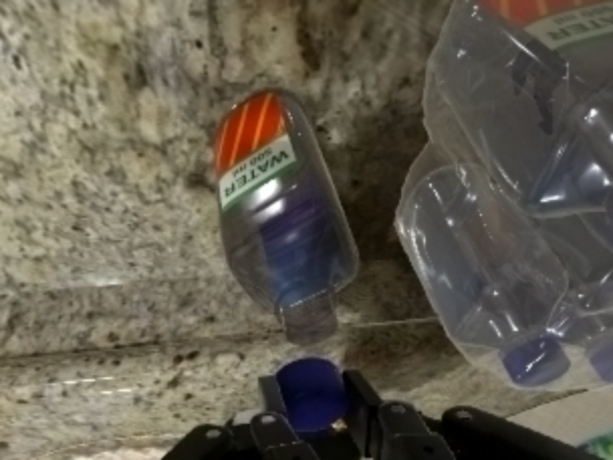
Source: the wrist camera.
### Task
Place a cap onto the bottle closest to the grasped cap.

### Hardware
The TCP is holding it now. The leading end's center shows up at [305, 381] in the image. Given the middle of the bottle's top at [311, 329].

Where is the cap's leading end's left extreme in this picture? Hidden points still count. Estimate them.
[272, 389]
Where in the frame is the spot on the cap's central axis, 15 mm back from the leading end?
[311, 408]
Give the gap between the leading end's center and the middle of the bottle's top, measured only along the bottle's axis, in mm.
27 mm
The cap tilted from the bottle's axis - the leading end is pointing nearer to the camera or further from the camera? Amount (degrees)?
further, 9.8 degrees
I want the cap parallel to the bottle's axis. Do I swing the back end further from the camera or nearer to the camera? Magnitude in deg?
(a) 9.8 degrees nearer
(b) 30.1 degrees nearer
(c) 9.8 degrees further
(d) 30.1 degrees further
c
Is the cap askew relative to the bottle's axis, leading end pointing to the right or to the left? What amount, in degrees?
right, 0.1 degrees
